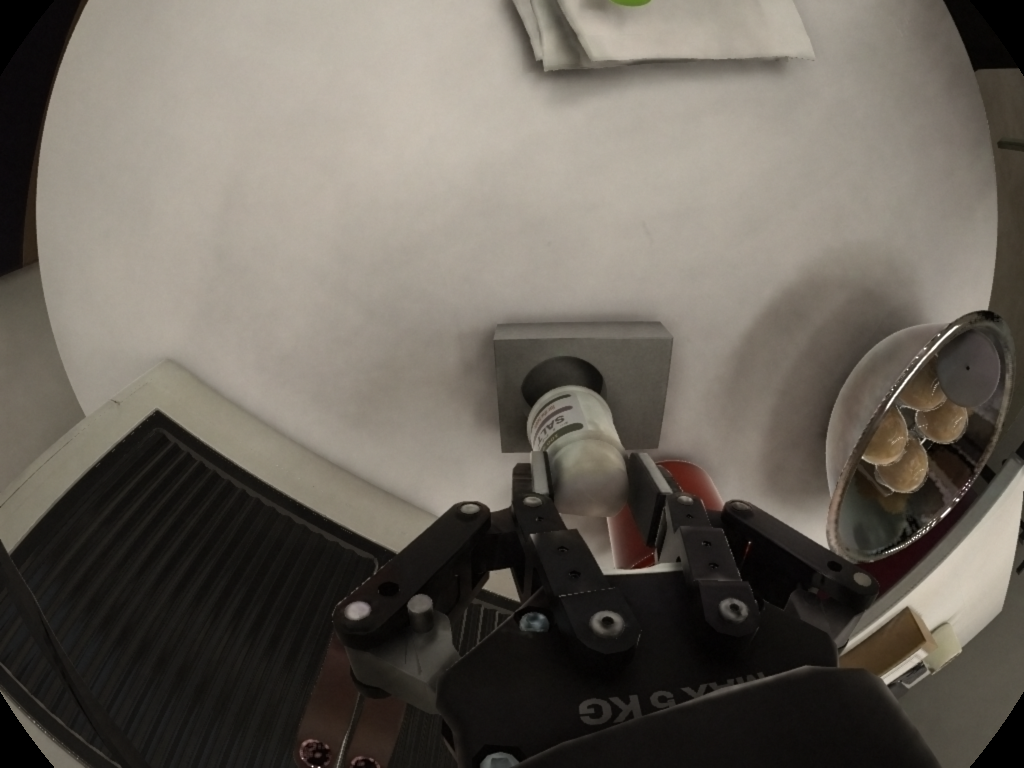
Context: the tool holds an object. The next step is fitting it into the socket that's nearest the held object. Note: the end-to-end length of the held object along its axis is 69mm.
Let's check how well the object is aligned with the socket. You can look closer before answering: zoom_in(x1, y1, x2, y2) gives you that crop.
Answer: zoom_in(370, 280, 690, 600)
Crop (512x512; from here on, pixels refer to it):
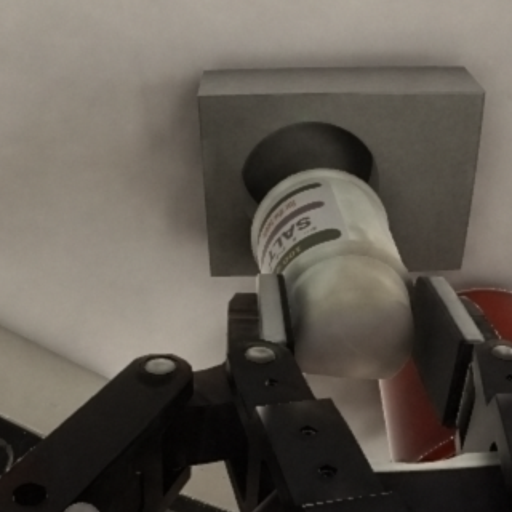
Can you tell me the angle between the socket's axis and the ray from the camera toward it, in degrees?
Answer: 29°
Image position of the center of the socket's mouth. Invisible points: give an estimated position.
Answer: [309, 186]
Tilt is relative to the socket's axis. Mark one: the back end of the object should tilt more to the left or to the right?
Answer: left
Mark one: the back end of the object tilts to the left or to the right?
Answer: right
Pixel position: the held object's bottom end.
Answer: [319, 232]
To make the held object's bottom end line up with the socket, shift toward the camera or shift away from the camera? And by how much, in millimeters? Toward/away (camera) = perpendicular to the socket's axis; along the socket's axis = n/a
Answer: Toward, 14.1 mm
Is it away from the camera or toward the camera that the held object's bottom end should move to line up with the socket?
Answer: Toward
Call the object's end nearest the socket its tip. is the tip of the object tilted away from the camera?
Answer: yes
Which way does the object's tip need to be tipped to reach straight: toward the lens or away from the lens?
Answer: Toward the lens, by 8°.
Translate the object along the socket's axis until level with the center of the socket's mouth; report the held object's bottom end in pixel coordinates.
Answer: [318, 223]
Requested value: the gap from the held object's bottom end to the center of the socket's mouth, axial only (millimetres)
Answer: 6.0 mm
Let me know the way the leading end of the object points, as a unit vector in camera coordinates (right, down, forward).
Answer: [-0.02, -0.31, 0.95]
